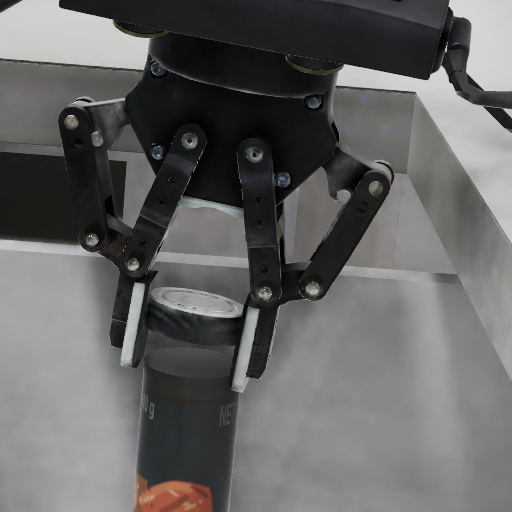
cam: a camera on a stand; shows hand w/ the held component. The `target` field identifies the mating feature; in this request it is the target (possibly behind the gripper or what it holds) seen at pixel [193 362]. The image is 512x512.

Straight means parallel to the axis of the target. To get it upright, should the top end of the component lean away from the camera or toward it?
toward
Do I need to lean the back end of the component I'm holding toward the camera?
Yes.
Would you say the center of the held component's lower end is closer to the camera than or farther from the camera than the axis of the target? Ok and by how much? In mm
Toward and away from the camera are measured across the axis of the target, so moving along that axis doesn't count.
closer, 1.1 mm
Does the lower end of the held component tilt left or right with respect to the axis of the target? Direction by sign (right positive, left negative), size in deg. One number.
-6
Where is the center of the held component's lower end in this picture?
(192, 331)
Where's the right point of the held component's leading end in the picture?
(241, 340)
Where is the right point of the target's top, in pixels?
(242, 366)
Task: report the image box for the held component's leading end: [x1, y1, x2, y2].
[143, 317, 241, 346]
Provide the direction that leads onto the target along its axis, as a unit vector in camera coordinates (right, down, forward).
[-0.09, 0.96, 0.26]
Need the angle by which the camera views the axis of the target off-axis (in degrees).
72°
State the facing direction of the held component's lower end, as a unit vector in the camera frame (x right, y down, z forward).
[-0.19, 0.96, 0.19]
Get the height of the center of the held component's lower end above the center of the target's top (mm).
13.3 mm
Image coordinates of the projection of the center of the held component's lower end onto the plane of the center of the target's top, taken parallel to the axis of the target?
(189, 363)
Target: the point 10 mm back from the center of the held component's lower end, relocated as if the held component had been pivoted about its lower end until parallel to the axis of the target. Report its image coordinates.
(194, 308)
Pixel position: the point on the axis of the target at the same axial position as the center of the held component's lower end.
(196, 331)
